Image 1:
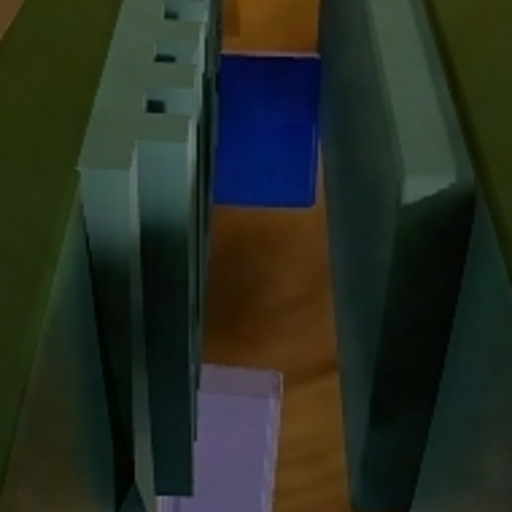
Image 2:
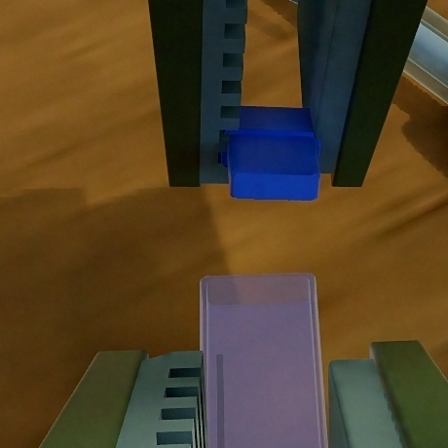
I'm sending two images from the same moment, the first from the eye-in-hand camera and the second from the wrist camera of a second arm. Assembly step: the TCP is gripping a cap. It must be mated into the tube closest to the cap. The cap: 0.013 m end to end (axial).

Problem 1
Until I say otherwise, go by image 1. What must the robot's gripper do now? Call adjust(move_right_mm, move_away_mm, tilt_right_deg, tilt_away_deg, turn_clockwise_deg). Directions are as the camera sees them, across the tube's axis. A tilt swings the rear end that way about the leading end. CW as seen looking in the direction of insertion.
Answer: adjust(-2.3, -2.7, 1, -11, 6)
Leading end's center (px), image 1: [259, 202]
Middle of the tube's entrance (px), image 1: [221, 379]
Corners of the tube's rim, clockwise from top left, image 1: [170, 362], [277, 373], [274, 396], [163, 385]
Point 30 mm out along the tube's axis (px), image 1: [238, 59]
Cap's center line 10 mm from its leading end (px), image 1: [264, 85]
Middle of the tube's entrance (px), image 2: [258, 290]
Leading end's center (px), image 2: [275, 187]
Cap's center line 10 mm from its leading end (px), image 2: [269, 137]
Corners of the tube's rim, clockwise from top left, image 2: [205, 279], [309, 275], [309, 302], [208, 306]
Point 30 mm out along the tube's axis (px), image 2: [250, 79]
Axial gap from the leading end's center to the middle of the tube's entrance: 16.6 mm
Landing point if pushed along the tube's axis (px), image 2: [281, 310]
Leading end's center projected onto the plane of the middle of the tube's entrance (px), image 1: [248, 364]
